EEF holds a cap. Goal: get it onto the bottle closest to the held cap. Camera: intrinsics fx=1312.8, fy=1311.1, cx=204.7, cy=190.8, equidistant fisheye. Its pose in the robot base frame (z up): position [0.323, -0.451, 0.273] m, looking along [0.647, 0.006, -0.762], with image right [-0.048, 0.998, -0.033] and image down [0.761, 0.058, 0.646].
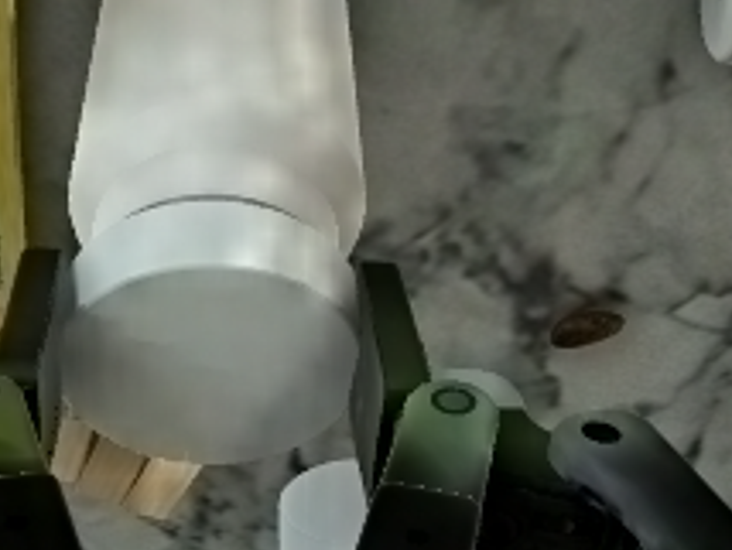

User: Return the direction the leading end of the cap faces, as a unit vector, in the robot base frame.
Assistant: [-0.03, -0.03, -1.00]
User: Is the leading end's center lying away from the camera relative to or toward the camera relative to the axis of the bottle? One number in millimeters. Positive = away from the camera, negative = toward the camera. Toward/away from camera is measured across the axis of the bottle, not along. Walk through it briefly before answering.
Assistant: Leading end at (210, 311), bottle at (213, 290)
Gap along the axis ≈ 7.0 mm
Pushed straight on, it lands at (212, 279)
Its miss has a component of 10.6 px toward the camera
Scale that way ≈ 4.45 px/mm
Offset = 10.6 / 4.45 = 2.4 mm
Final answer: -2.4
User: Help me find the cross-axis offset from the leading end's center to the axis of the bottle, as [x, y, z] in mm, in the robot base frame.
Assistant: [2.4, 0.3, 0.0]
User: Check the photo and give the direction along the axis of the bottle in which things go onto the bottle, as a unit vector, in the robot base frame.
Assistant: [0.00, 0.00, -1.00]
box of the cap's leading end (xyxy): [60, 200, 361, 405]
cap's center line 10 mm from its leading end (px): (210, 359)
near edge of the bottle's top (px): (217, 193)
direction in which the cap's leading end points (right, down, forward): [0.01, -0.67, 0.74]
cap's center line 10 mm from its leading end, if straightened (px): (208, 358)
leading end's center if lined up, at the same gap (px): (211, 322)
